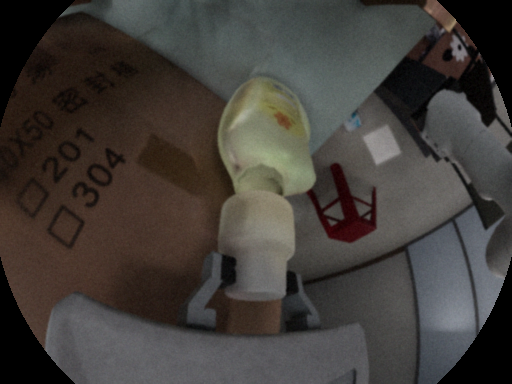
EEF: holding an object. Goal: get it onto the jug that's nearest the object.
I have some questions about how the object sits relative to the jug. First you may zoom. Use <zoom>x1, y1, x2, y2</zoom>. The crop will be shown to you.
<zoom>120, 134, 370, 384</zoom>
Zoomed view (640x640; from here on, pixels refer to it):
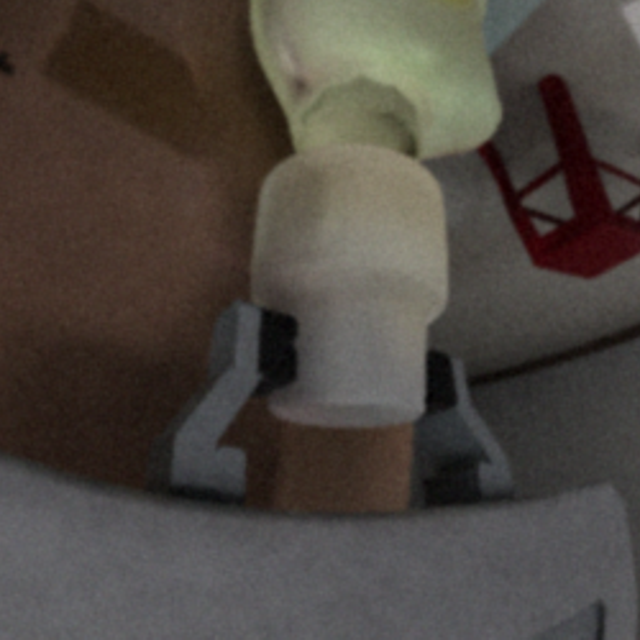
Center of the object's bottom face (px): (351, 203)
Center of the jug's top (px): (357, 149)
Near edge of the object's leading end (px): (357, 140)
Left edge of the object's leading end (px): (261, 198)
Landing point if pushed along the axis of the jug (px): (360, 116)
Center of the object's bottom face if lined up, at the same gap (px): (348, 231)
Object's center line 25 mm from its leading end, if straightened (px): (343, 274)
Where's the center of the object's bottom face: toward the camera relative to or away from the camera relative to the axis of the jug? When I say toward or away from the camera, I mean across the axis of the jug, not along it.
Toward
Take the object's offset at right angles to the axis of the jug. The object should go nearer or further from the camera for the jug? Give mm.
Further, 18.8 mm.
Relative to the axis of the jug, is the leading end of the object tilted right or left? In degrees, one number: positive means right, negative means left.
-3.7
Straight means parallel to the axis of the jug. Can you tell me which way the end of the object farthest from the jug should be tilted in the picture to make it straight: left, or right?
Left
